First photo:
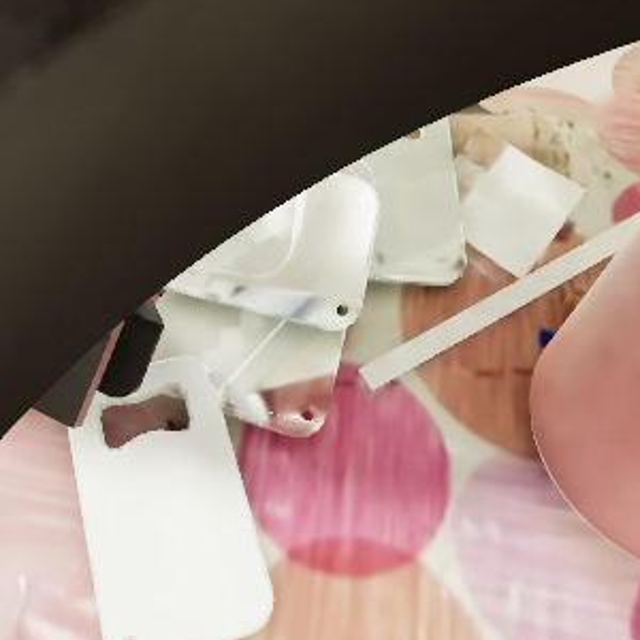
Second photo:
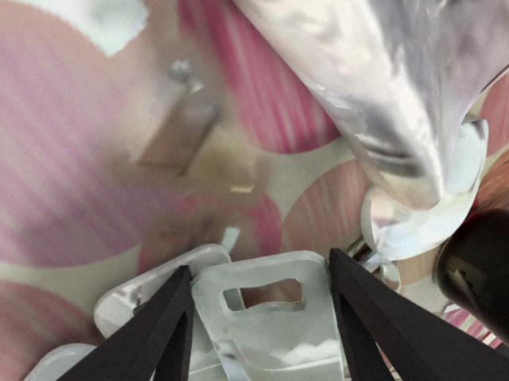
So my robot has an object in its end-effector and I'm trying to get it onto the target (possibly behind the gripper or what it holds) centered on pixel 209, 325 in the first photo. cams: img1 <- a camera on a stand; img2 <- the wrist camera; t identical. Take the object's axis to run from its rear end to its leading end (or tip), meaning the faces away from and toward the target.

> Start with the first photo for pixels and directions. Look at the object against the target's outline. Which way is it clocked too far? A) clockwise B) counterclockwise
B
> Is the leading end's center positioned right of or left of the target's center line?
Right
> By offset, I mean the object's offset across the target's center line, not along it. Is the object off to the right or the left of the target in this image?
The right
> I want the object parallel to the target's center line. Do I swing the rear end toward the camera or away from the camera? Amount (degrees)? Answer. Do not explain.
Away, 26.0°
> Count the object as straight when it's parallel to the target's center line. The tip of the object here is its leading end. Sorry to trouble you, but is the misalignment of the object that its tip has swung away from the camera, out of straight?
Yes
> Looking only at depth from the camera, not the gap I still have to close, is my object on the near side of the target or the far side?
It's on the far side.
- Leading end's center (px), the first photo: (242,230)
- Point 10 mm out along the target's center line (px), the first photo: (208,312)
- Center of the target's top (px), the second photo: (194,344)
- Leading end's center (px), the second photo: (275,333)
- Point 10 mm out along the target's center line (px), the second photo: (203,365)
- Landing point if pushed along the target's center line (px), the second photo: (258,310)
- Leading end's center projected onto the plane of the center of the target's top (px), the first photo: (241,251)
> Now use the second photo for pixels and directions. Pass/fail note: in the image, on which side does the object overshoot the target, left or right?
Right
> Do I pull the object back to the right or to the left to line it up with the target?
left
